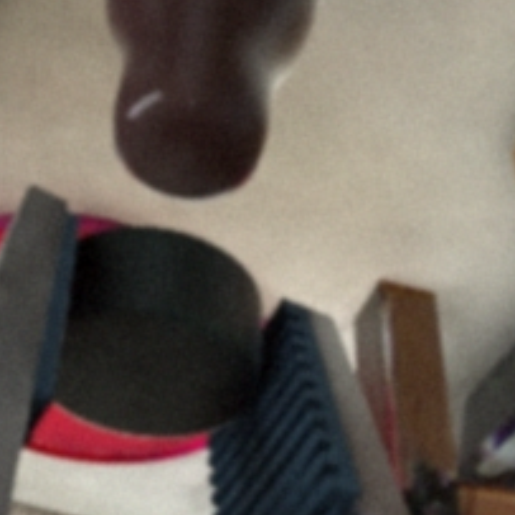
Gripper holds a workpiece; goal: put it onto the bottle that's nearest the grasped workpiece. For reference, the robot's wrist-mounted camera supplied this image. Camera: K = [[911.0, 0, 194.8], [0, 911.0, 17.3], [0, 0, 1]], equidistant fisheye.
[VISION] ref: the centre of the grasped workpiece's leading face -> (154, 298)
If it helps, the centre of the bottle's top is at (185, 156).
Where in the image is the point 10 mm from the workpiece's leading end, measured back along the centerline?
(144, 353)
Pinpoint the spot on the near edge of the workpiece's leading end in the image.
(166, 225)
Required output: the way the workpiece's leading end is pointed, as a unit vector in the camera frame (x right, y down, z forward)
[0.10, -0.54, 0.84]
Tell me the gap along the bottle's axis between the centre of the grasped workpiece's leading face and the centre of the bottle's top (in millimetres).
28.3
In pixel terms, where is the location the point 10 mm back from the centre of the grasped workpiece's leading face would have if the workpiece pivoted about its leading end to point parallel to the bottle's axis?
(144, 352)
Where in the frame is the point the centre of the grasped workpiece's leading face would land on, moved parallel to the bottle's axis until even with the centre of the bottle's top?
(176, 172)
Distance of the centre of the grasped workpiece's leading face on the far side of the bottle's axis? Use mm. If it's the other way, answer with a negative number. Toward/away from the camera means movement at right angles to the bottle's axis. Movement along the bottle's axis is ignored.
3.9
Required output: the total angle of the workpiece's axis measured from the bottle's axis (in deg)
2
